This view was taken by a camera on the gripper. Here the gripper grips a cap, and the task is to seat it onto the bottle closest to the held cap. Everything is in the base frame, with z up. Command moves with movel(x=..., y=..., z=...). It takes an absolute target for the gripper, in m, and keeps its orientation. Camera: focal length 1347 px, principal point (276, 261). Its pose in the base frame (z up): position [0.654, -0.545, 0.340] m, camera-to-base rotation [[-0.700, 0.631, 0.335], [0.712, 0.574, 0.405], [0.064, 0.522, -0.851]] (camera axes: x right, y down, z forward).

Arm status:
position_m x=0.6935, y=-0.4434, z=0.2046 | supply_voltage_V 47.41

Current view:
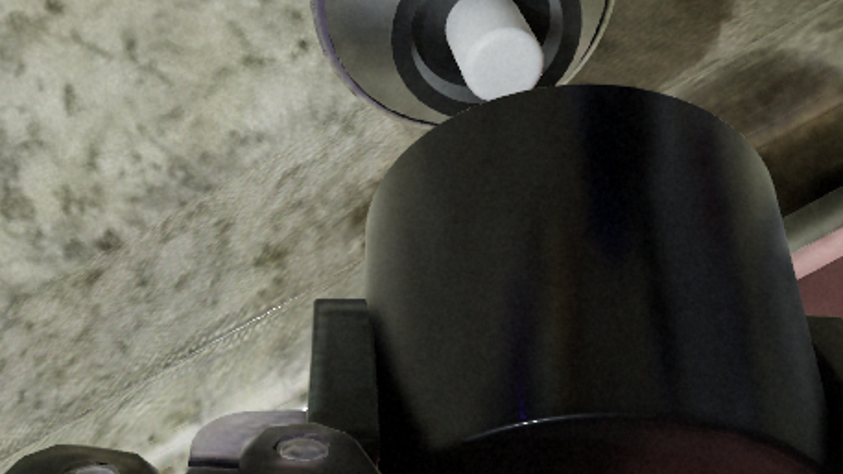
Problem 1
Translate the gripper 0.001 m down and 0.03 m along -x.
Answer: movel(x=0.6635, y=-0.4434, z=0.2036)
